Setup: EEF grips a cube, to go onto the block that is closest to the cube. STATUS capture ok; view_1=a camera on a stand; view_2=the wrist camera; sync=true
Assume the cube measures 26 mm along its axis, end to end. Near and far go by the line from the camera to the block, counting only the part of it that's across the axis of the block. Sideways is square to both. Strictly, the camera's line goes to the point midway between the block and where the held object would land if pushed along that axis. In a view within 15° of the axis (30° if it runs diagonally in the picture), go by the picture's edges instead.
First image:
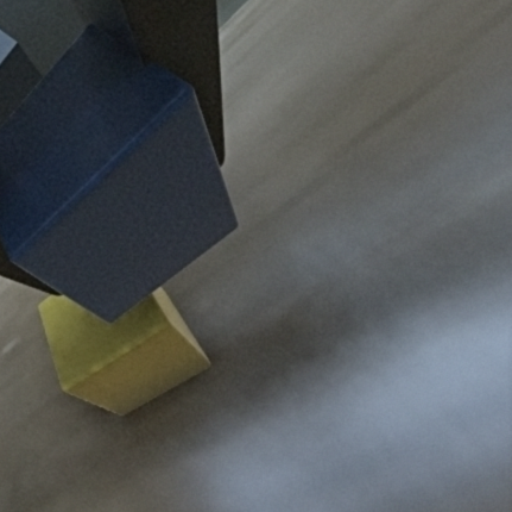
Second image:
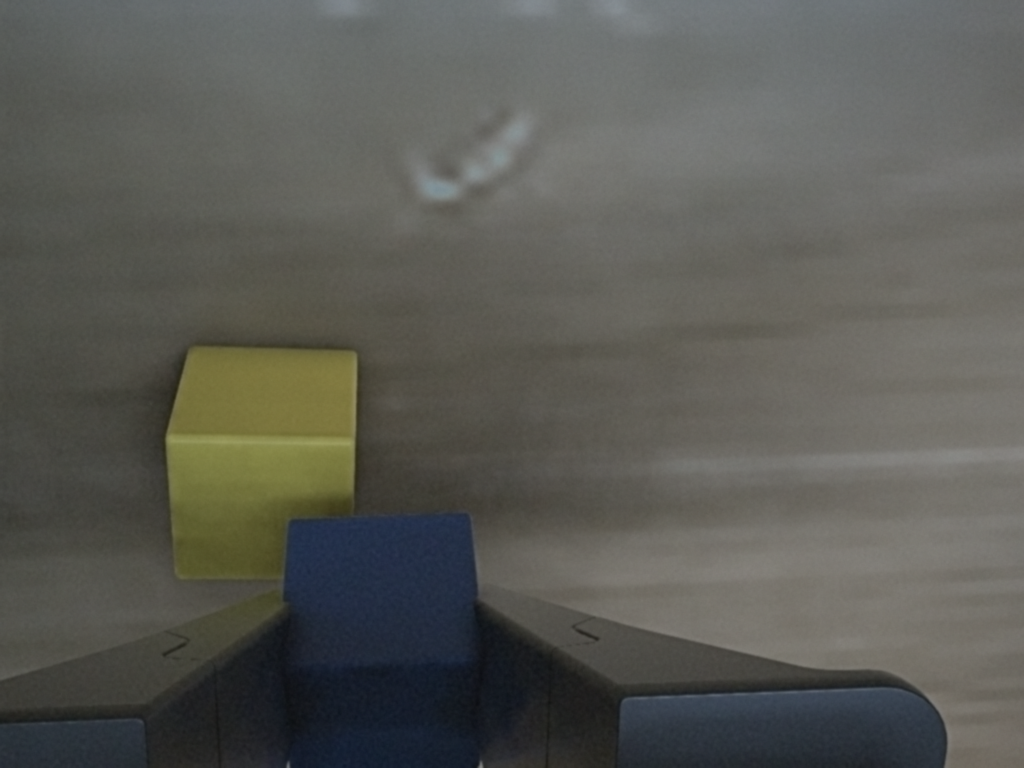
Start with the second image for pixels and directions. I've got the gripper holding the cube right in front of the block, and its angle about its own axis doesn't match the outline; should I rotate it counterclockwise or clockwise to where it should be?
Rotate it 3° clockwise.

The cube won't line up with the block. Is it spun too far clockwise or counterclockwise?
It's spun 3° too far counterclockwise.

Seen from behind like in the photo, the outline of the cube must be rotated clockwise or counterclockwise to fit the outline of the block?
clockwise

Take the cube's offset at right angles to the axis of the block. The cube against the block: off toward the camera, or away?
away

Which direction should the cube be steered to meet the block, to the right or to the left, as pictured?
It should be steered to the left.

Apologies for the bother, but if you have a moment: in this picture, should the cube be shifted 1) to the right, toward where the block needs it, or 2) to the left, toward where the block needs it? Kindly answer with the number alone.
2

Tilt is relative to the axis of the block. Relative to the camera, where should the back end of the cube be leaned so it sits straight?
Toward the camera
